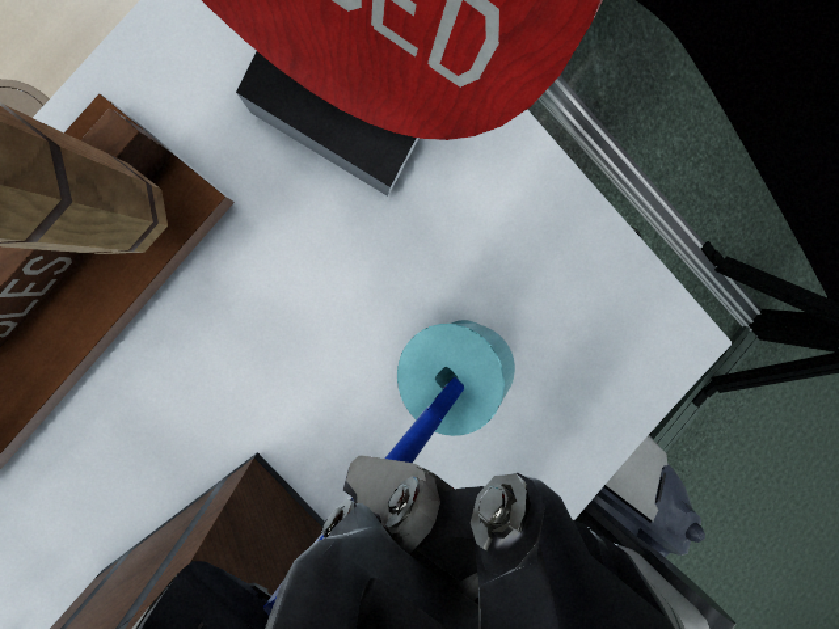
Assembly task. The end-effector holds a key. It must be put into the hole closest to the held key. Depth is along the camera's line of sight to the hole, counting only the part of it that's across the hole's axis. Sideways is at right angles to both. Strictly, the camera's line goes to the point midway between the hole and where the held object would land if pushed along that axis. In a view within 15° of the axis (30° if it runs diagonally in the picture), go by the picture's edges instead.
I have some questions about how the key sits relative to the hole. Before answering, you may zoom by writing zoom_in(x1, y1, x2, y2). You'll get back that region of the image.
zoom_in(400, 310, 540, 450)
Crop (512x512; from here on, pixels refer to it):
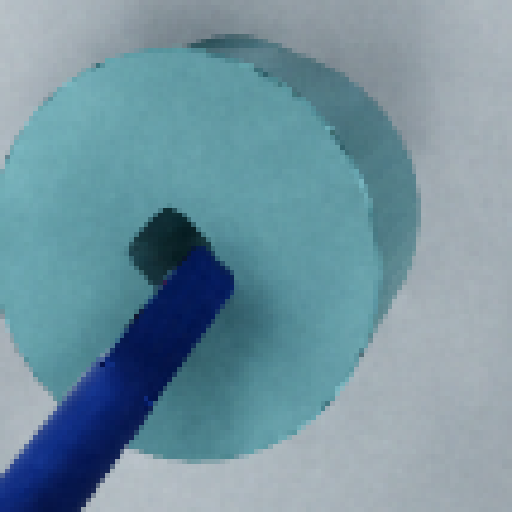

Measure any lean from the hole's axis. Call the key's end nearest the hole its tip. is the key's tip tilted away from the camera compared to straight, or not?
no

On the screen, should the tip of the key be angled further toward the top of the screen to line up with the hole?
No

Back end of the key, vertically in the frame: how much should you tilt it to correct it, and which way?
12.8°, up

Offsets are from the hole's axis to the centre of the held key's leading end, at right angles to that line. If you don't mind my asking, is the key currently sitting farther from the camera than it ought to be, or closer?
closer

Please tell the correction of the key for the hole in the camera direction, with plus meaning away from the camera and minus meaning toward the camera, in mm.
+4.4 mm
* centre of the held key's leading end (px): (208, 271)
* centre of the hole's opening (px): (170, 253)
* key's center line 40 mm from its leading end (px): (71, 452)
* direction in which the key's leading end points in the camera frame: [0.49, -0.33, 0.81]
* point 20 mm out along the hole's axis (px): (125, 277)
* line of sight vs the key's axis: 40.1°
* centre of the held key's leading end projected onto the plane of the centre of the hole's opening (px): (212, 268)
